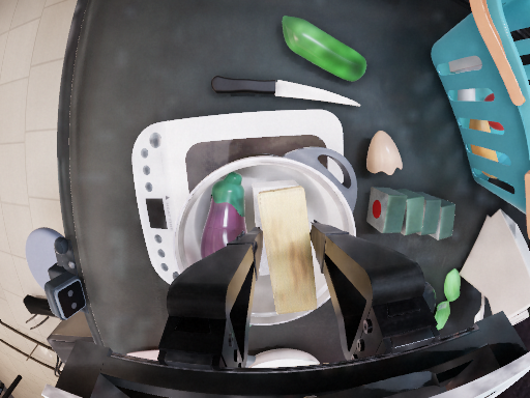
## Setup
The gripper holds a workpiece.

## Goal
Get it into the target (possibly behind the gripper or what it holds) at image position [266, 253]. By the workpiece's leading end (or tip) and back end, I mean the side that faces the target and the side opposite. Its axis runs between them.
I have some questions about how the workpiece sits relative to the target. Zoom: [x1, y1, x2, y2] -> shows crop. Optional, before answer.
[130, 60, 450, 380]
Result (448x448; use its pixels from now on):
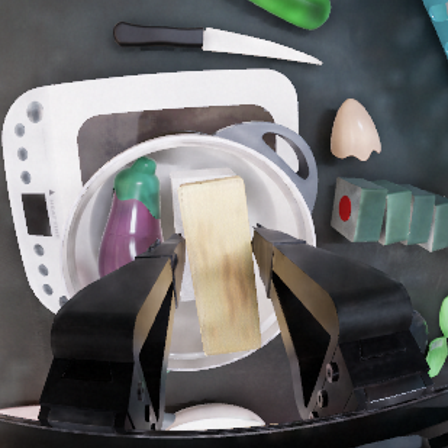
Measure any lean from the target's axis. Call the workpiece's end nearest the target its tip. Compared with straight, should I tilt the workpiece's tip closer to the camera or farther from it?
Closer to the camera.
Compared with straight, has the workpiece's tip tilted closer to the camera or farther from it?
Farther from the camera.
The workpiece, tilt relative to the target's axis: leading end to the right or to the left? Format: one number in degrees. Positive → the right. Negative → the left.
+4
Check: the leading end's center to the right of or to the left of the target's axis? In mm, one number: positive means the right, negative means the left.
+13.4
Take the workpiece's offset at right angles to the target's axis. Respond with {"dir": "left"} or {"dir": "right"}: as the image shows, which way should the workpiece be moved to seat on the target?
{"dir": "left"}
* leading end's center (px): [222, 267]
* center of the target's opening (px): [190, 270]
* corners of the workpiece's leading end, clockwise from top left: [178, 183], [240, 174], [259, 337], [204, 345]
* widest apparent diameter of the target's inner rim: 250 px
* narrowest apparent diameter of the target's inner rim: 226 px
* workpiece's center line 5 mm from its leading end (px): [222, 271]
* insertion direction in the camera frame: [-0.06, -0.24, 0.97]
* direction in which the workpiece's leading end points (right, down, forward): [0.04, -0.15, 0.99]
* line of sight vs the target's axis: 26°
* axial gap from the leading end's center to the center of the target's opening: 5.1 mm
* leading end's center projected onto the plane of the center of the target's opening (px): [220, 262]
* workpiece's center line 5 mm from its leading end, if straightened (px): [223, 272]
